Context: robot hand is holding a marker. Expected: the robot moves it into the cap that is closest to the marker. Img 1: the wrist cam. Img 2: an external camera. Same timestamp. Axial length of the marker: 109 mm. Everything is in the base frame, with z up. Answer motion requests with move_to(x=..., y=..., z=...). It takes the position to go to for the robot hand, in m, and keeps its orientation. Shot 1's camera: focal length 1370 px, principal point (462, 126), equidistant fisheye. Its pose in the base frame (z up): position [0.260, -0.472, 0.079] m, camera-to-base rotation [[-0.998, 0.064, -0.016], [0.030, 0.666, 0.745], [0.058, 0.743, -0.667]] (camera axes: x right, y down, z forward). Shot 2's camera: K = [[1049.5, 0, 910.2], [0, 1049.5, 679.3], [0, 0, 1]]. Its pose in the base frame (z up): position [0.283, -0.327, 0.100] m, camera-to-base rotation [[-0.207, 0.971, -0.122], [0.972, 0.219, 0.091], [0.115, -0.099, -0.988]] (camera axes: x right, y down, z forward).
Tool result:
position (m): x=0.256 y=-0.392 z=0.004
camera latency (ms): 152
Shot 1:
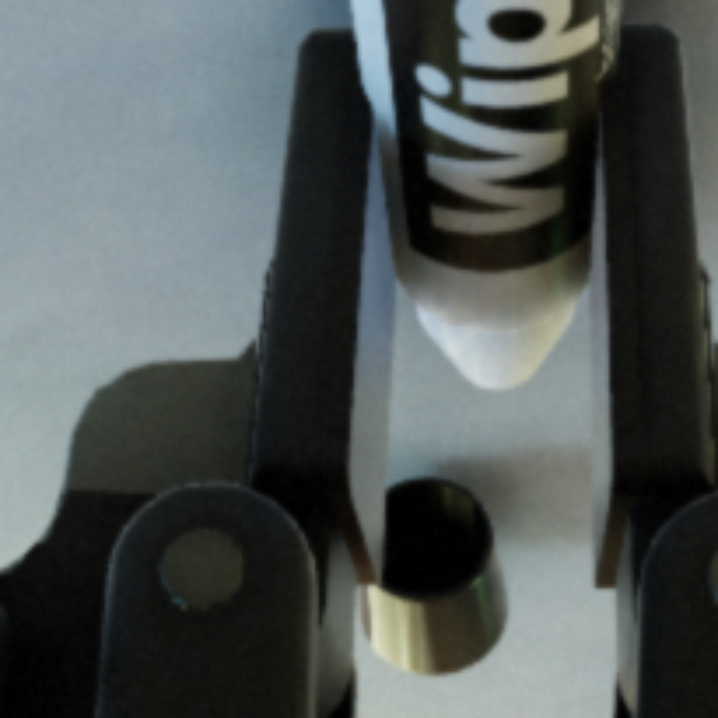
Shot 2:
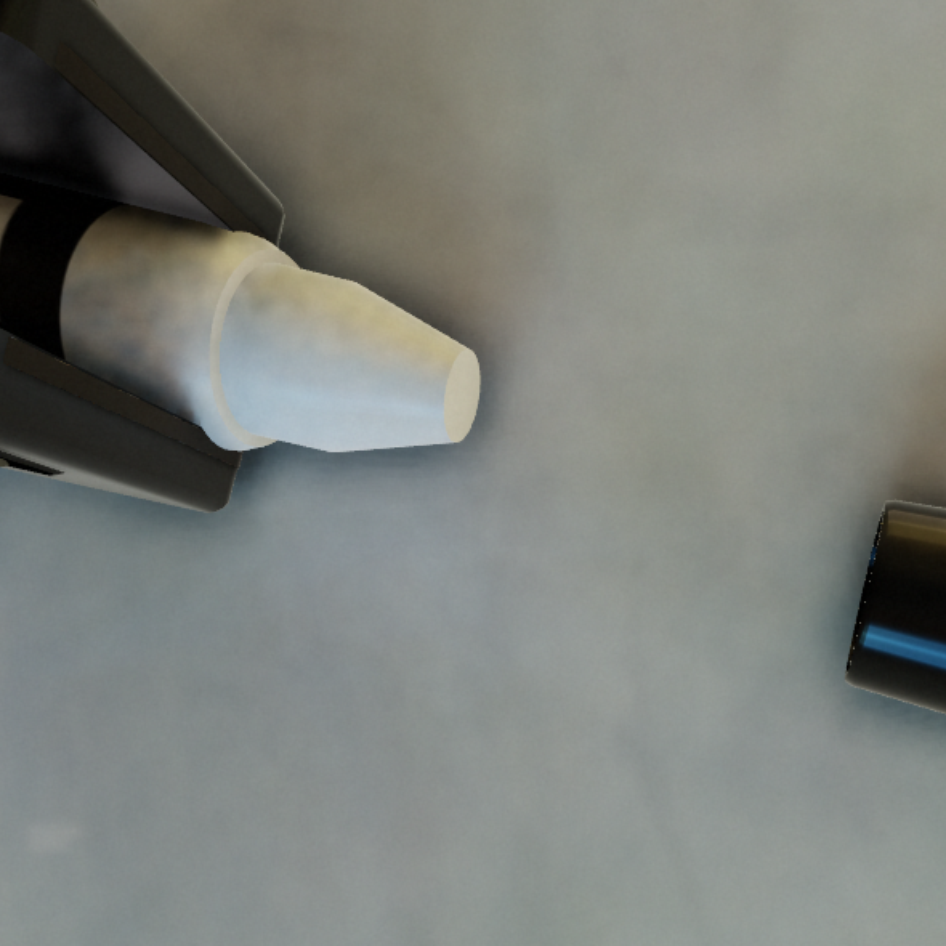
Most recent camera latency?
152 ms

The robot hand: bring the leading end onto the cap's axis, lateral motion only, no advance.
move_to(x=0.265, y=-0.392, z=0.005)
